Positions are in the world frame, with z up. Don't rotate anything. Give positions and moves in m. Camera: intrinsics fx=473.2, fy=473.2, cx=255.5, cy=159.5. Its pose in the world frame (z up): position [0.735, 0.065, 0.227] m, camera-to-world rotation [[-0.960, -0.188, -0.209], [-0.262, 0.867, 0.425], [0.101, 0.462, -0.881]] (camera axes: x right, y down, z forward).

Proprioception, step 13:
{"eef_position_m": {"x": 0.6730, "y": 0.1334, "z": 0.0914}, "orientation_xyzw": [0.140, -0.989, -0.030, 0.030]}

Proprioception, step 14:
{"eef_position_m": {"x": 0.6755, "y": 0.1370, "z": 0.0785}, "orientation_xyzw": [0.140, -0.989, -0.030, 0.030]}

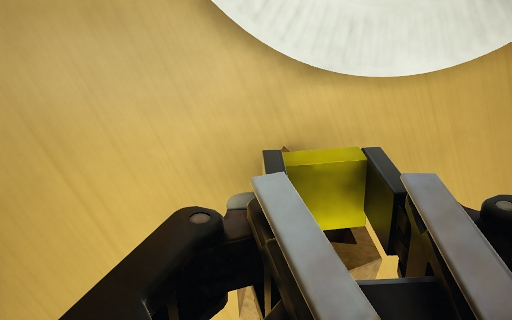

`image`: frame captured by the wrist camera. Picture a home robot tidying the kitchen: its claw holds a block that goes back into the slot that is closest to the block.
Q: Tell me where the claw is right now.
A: {"x": 0.6755, "y": 0.1370, "z": 0.0785}
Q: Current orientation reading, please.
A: [0.140, -0.989, -0.030, 0.030]
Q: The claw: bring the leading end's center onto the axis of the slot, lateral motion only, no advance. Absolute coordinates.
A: {"x": 0.6738, "y": 0.1369, "z": 0.0707}
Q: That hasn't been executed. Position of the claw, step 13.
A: {"x": 0.6730, "y": 0.1334, "z": 0.0914}
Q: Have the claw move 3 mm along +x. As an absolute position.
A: {"x": 0.6785, "y": 0.1370, "z": 0.0785}
